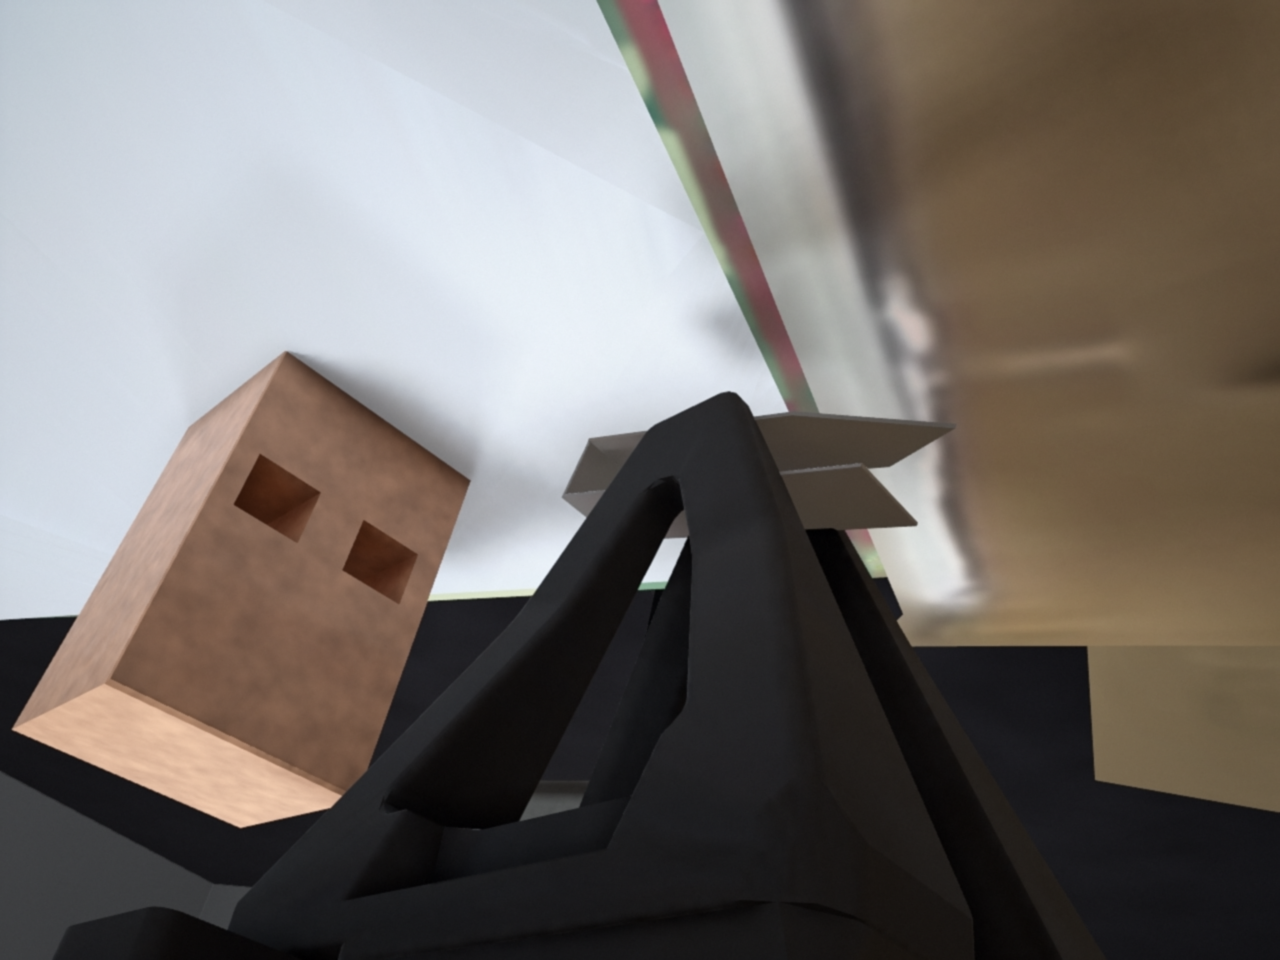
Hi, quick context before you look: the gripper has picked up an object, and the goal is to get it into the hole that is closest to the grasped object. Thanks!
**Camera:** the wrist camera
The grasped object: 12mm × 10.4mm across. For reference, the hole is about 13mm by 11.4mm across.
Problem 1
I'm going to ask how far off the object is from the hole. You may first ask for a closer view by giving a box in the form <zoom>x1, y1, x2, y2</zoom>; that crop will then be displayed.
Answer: <zoom>160, 280, 730, 850</zoom>
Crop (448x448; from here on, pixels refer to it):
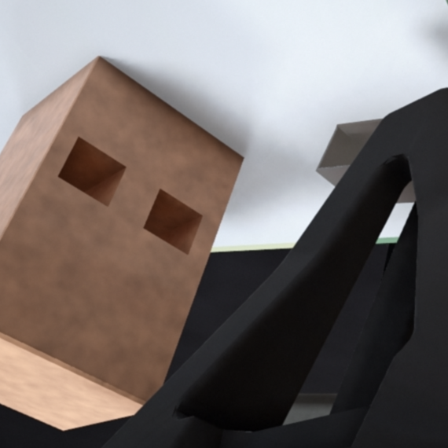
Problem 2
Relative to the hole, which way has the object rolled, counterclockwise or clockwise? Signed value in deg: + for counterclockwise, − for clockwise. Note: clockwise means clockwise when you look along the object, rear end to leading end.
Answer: 0
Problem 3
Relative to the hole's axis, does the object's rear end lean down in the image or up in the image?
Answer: down
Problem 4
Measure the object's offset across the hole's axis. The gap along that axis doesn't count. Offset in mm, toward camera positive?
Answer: 4 mm
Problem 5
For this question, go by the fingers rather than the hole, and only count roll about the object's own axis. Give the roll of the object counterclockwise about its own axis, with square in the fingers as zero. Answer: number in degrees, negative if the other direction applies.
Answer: 1
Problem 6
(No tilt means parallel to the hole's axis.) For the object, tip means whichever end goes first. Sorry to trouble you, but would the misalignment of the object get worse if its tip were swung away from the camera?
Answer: Yes
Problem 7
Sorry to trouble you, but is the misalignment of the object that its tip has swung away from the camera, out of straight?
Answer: Yes
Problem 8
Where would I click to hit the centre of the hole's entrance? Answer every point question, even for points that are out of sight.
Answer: (174, 221)
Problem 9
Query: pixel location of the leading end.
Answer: (347, 165)
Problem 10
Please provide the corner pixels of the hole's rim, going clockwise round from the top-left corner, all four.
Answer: (160, 188), (202, 215), (188, 255), (143, 228)
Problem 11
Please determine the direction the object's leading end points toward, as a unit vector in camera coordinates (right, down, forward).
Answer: [-0.67, 0.06, 0.74]
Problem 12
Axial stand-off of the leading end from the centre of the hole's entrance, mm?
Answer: 62 mm
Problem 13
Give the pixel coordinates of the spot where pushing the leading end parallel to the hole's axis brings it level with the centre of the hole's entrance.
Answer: (167, 245)
